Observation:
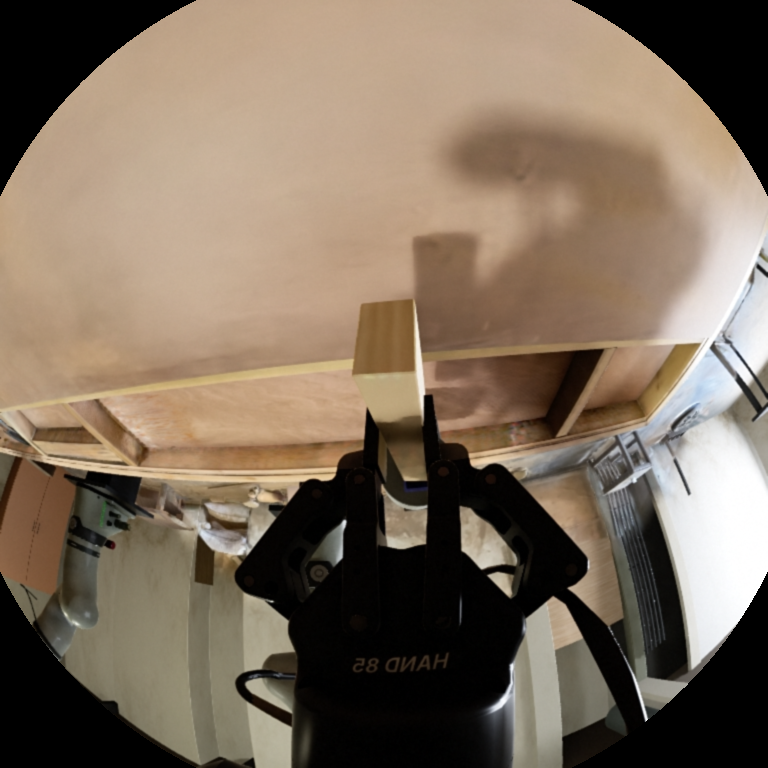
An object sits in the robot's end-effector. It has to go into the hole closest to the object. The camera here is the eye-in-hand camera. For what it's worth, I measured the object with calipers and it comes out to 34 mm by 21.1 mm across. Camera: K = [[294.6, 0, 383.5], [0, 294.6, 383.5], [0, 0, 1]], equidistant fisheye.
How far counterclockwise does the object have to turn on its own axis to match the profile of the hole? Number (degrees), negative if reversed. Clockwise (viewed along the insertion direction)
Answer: 5

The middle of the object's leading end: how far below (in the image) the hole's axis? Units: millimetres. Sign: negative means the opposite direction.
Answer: -3

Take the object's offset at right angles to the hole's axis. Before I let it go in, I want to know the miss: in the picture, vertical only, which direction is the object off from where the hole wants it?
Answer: Up

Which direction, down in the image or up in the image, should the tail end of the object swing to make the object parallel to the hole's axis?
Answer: down

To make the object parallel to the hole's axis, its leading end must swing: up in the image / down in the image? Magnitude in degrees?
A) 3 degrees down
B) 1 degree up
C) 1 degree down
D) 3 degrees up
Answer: D

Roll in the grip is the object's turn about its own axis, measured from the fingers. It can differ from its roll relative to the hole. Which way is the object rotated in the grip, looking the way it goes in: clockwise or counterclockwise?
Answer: clockwise

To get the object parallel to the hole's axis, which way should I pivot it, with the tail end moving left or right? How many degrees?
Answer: right, 6 degrees

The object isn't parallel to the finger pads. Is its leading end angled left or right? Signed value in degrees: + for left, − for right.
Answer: 0

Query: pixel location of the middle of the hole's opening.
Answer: (417, 467)

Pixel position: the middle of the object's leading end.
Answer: (417, 461)

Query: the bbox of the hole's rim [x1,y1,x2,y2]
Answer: [403, 447, 432, 488]

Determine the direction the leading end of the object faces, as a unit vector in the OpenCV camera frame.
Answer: [0.17, 0.51, 0.85]

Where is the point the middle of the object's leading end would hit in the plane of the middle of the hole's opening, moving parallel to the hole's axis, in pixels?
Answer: (416, 465)

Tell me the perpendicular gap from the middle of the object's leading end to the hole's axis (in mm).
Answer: 3 mm

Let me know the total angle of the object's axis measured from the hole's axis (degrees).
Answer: 7 degrees
